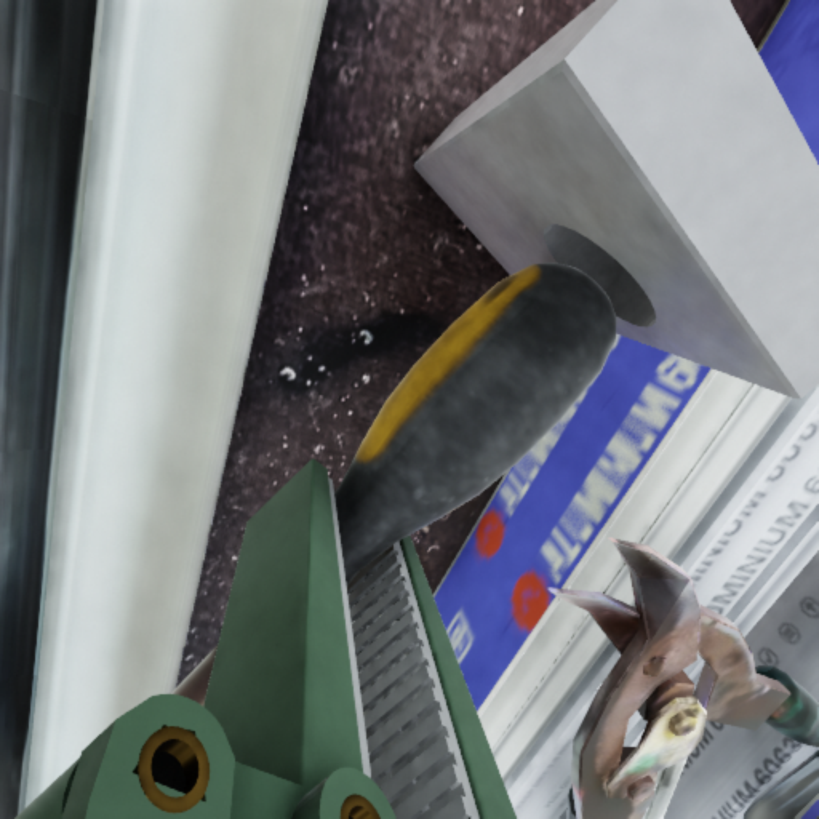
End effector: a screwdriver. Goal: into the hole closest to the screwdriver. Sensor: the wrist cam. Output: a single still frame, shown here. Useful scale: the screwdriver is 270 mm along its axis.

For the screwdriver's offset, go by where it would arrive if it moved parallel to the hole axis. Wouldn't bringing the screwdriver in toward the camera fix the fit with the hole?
Yes
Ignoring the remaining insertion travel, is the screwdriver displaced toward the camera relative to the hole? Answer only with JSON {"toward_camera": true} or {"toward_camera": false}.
{"toward_camera": false}
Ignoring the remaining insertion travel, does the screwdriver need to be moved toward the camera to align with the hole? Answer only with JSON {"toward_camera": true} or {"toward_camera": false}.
{"toward_camera": true}
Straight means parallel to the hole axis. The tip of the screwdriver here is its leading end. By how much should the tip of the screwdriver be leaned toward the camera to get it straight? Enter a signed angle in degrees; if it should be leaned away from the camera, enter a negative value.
5.2°
